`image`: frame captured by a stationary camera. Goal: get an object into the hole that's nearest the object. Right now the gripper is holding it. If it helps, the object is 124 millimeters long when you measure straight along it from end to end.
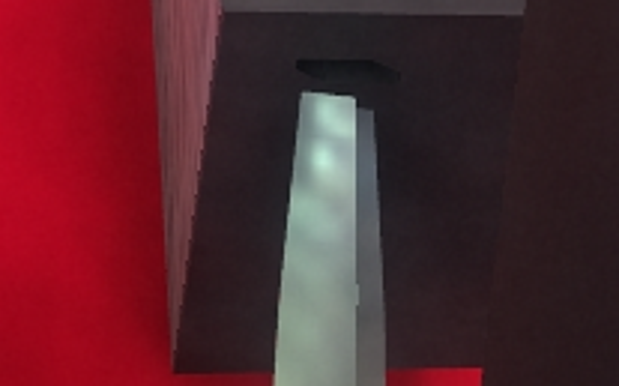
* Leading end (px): x=336, y=102
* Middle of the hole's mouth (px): x=348, y=71
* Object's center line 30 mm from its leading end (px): x=330, y=355
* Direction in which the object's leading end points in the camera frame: [-0.02, -0.64, 0.77]
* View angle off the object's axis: 43°
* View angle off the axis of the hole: 49°
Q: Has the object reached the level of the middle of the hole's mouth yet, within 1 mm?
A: No
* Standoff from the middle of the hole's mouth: 5 mm
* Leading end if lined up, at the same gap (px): x=354, y=111
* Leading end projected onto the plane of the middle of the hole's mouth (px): x=331, y=61
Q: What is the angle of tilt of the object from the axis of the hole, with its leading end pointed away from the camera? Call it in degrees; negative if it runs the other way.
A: 7
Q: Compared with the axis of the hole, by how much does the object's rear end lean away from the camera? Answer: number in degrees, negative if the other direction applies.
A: -7
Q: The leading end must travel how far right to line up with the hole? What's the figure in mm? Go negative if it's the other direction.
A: 1
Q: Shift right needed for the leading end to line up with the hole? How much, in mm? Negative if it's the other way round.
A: 1
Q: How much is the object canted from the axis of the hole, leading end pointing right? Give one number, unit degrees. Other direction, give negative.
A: 6
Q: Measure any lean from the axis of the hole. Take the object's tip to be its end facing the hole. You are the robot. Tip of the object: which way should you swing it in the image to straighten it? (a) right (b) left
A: b
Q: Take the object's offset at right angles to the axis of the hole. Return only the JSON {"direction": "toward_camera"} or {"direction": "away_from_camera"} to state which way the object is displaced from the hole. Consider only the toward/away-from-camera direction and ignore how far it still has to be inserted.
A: {"direction": "toward_camera"}
